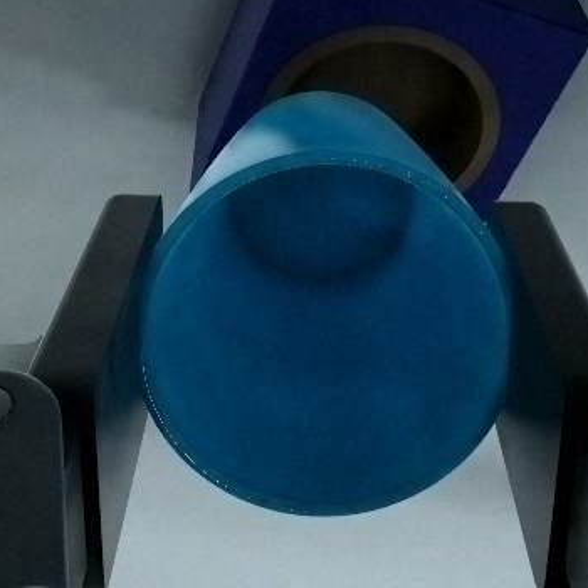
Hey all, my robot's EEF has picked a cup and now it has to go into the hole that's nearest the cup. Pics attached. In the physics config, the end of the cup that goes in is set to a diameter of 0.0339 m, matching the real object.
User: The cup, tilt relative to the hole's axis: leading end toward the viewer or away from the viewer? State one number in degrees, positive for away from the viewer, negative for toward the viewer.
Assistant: 21.7

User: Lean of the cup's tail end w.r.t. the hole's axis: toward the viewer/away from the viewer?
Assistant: Toward

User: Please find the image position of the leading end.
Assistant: [320, 187]

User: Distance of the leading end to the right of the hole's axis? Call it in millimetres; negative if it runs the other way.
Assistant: -10.4

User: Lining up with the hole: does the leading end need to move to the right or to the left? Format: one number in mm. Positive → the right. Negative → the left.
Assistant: 10.4

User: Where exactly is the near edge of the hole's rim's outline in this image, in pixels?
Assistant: [371, 41]

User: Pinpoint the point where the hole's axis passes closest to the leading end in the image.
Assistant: [387, 185]

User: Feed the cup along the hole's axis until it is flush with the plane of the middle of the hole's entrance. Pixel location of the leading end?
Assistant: [316, 133]

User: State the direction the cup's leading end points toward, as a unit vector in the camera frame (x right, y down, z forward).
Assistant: [-0.04, -0.16, 0.99]

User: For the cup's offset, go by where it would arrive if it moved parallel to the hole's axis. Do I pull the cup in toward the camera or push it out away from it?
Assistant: Push it out away from the camera, 1.0 mm.

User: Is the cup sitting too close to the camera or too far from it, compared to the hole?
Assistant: Too close

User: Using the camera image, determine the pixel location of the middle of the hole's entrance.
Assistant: [379, 131]

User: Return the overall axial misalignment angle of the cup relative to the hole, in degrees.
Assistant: 21.8
